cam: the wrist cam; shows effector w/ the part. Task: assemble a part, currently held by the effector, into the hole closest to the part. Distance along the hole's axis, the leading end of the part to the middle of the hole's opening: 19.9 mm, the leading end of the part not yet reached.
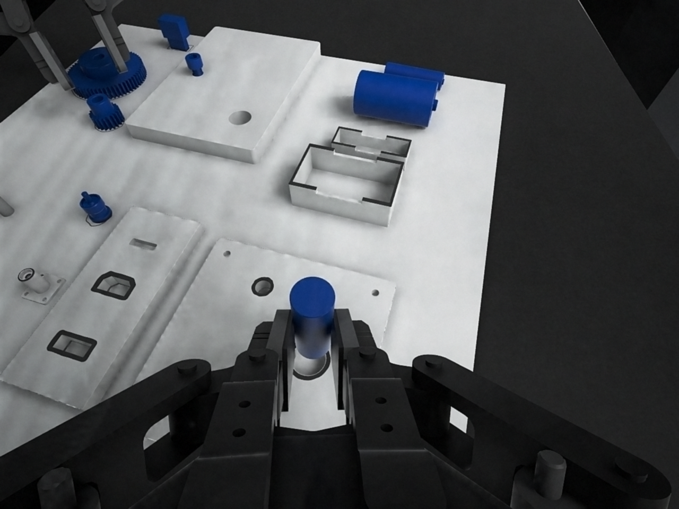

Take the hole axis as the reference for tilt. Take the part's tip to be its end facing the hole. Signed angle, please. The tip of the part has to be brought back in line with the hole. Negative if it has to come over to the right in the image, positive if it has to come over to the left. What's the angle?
-3°
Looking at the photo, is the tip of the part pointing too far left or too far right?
It's pointing too far left.
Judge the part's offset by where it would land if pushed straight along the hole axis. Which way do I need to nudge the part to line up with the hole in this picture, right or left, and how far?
Left, 4 mm
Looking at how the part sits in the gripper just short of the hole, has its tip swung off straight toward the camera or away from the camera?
Its tip has swung 4° away from the camera.
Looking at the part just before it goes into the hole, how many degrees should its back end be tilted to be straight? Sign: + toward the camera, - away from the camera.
-4°
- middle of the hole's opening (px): [308, 358]
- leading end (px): [313, 342]
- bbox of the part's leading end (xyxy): [295, 325, 330, 359]
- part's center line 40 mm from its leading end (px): [312, 306]
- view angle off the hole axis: 20°
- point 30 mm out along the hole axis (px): [303, 335]
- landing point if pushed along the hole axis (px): [315, 357]
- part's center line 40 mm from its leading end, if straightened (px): [306, 301]
